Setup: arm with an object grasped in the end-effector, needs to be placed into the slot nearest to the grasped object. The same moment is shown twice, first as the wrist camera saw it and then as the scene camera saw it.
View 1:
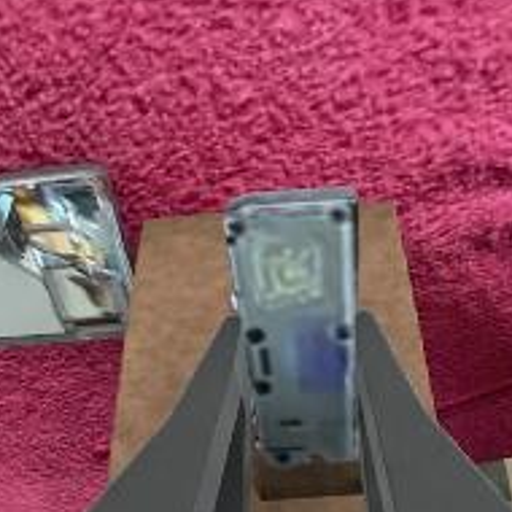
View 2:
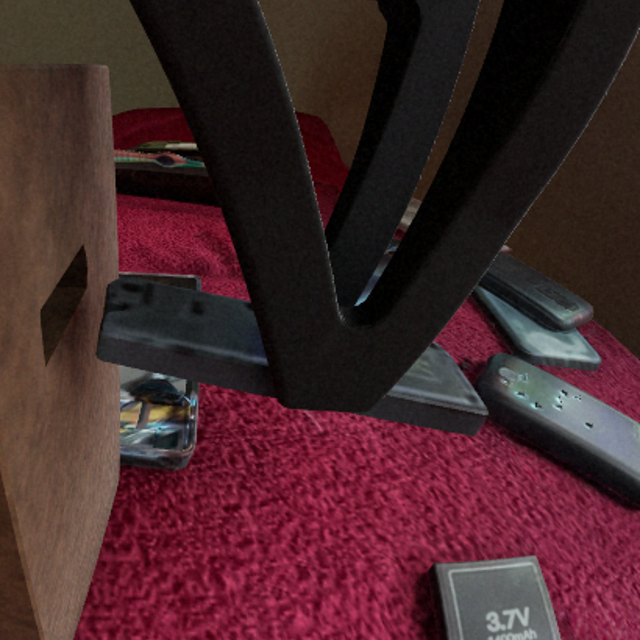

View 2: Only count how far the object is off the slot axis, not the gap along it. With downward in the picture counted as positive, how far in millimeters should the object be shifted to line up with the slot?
-2 mm

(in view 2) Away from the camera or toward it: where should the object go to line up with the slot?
Toward it

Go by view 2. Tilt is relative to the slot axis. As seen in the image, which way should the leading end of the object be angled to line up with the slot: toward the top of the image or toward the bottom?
bottom

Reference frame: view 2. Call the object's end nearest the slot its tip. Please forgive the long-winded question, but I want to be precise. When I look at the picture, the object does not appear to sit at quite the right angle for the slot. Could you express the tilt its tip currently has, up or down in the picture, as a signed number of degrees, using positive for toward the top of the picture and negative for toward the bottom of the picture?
+8°

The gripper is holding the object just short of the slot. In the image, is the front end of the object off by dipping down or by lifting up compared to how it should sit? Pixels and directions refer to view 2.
up

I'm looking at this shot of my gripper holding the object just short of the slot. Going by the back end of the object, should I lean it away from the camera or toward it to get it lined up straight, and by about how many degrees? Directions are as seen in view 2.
Toward the camera, 4°
